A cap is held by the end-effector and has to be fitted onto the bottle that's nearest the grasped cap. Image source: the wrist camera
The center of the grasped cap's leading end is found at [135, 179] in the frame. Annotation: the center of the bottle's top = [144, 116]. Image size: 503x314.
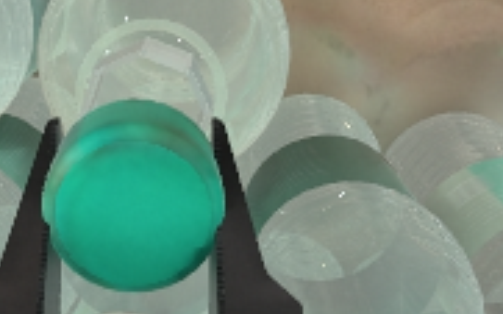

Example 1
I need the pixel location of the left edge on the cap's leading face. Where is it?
[55, 158]
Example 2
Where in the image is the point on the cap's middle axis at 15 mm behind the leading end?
[133, 210]
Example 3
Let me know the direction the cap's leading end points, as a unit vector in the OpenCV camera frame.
[0.04, -0.39, 0.92]
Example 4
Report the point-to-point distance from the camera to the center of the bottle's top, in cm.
13.8 cm
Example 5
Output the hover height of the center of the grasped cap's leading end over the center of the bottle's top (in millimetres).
7.0 mm
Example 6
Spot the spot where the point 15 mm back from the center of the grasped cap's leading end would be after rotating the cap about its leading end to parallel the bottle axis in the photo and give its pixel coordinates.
[127, 209]
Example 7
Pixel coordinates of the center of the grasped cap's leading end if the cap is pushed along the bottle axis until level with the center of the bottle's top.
[138, 167]
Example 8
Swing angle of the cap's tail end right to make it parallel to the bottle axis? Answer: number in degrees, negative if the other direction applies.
-3
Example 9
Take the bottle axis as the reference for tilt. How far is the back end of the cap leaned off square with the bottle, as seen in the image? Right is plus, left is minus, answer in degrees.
3°
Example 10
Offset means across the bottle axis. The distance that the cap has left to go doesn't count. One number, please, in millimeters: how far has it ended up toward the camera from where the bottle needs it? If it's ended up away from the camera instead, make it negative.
-10.0 mm
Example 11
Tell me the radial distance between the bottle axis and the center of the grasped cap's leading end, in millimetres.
10.2 mm
